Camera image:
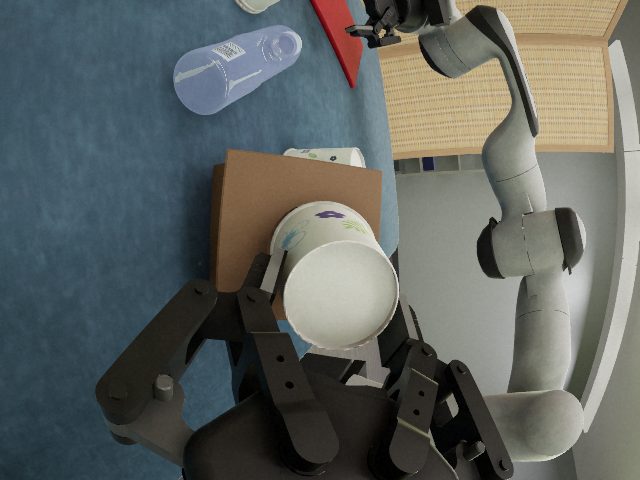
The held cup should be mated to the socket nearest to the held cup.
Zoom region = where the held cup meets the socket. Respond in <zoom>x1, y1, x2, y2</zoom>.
<zoom>230, 90, 490, 350</zoom>
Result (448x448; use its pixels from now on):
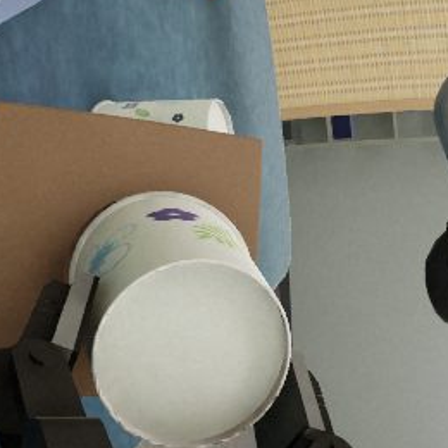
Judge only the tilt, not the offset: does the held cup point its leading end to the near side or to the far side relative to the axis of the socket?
far side
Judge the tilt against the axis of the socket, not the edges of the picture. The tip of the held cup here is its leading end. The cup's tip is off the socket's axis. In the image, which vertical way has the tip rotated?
Up
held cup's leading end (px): x=161, y=281
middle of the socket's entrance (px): x=150, y=280
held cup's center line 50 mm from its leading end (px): x=176, y=318
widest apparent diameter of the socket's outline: 170 px
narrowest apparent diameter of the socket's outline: 165 px
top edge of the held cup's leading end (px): x=177, y=190
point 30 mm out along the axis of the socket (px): x=174, y=284
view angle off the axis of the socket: 18°
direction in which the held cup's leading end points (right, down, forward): [-0.09, -0.19, 0.98]
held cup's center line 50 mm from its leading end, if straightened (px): x=212, y=289
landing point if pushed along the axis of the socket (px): x=150, y=280
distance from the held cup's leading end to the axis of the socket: 0.3 mm
